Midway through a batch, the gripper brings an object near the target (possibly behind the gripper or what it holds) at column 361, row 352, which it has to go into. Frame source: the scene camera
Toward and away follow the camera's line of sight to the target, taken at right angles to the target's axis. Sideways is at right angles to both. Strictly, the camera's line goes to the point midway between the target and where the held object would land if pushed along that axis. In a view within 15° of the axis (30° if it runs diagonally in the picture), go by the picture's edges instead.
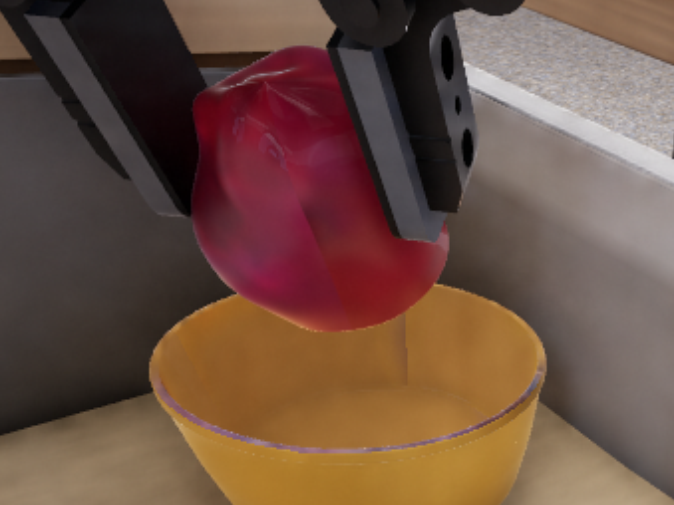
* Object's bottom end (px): (341, 243)
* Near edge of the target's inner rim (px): (376, 451)
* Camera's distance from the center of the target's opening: 21.5 cm
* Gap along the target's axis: 26.0 mm
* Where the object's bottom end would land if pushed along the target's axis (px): (357, 354)
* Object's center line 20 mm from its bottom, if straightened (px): (327, 142)
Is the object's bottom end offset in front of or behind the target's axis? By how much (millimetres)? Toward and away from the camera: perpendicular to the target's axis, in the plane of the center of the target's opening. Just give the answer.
0.8 mm in front
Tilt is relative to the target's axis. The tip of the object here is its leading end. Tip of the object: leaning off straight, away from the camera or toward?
Away
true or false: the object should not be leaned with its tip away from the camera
true
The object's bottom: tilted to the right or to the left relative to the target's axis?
Right
